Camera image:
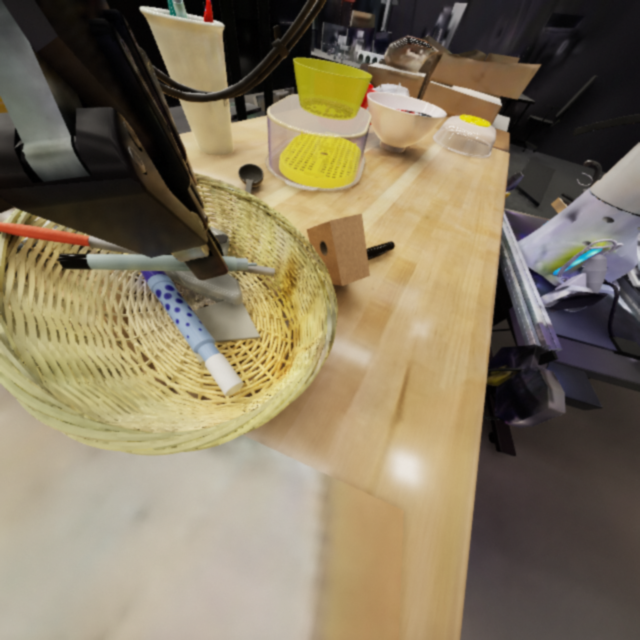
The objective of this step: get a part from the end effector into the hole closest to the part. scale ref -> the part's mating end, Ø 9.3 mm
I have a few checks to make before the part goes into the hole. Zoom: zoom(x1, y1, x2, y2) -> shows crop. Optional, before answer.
zoom(190, 210, 350, 370)
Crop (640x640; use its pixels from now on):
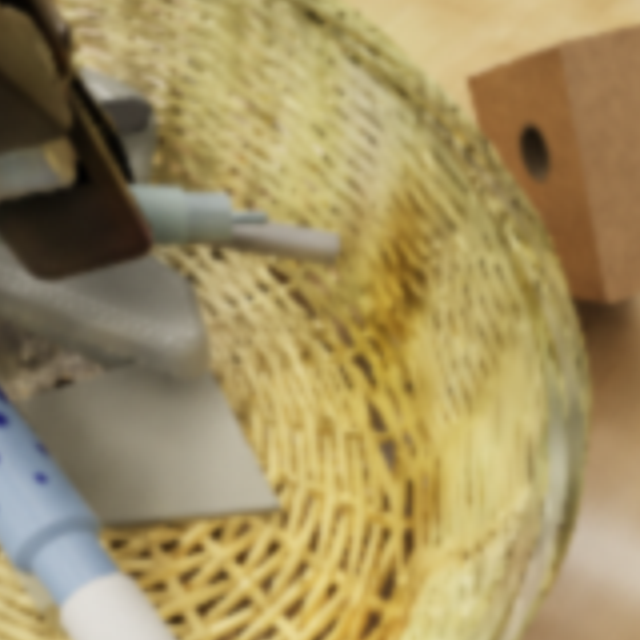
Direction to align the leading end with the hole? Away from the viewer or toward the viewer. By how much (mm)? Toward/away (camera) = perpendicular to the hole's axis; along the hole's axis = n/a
9.5 mm toward
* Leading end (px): [269, 217]
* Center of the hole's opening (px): [534, 153]
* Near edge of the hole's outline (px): [546, 149]
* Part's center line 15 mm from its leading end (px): [192, 216]
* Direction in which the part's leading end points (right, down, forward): [0.87, -0.12, 0.48]
